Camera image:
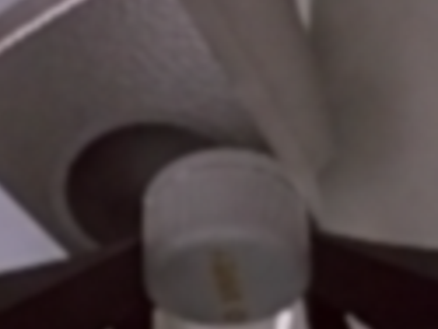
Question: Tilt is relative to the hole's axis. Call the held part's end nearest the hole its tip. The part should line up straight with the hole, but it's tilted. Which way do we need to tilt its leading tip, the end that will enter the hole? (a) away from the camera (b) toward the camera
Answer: a

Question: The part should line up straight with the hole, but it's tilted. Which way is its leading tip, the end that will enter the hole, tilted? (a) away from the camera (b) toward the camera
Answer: b

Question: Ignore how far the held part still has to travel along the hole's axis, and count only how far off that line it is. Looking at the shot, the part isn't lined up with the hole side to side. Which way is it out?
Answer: Right
